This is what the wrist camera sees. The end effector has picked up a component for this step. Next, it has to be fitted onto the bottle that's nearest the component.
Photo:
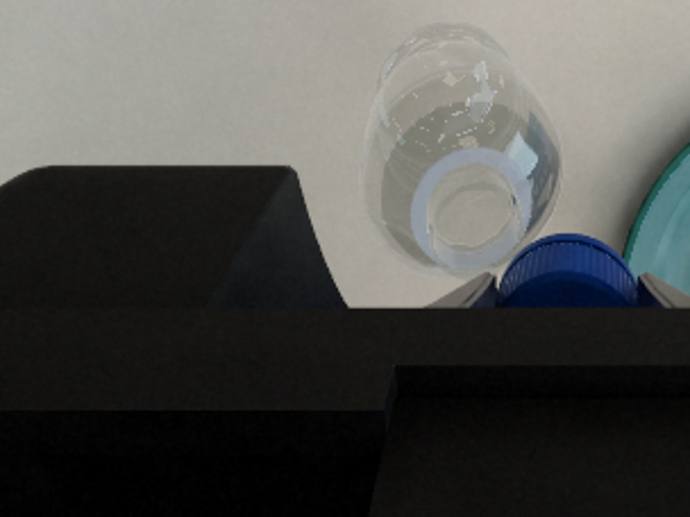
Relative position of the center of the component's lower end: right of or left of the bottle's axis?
Right
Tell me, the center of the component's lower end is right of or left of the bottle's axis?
Right
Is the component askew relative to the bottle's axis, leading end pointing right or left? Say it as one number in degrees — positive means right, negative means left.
15
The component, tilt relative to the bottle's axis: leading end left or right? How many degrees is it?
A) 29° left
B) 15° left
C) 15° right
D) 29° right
C
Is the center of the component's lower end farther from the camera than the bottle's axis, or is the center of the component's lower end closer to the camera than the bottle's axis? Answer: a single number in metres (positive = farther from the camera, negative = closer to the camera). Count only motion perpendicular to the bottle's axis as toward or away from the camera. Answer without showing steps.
0.0073
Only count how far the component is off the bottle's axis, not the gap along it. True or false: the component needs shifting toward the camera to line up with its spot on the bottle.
True
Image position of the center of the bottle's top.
[477, 231]
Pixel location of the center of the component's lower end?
[568, 304]
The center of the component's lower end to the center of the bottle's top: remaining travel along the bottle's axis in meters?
0.0304 m
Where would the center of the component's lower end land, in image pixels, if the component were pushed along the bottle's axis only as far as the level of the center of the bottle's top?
[540, 235]
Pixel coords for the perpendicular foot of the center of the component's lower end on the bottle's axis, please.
[492, 301]
